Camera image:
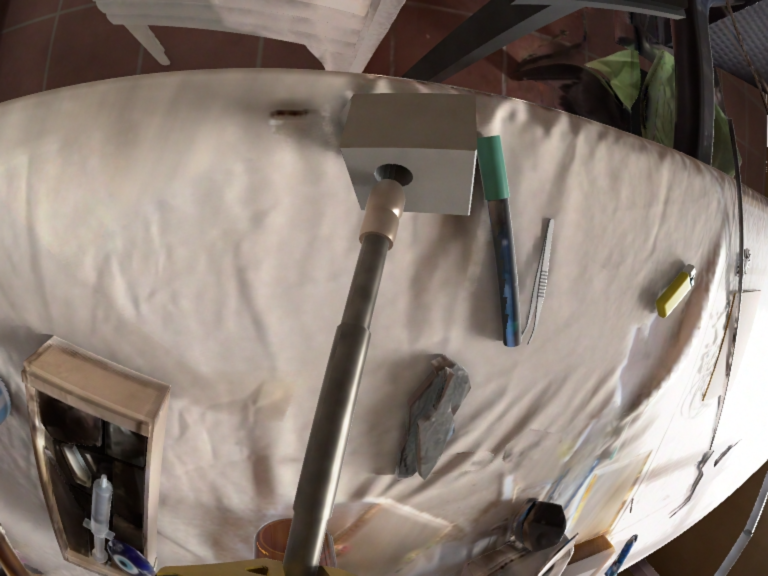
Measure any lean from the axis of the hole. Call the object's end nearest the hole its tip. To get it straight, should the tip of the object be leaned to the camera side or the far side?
Lean it 7.2° to the camera side.
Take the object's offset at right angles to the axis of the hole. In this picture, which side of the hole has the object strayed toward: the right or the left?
It has strayed toward the left.
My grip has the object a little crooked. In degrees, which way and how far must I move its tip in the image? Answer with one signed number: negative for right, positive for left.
4.2°
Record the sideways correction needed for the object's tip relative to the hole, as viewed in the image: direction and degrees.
Left, 4.2°
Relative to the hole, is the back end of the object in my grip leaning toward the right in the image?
No
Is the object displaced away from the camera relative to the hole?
Yes
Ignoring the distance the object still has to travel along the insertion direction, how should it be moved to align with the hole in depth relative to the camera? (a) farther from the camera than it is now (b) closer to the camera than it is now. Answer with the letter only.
b
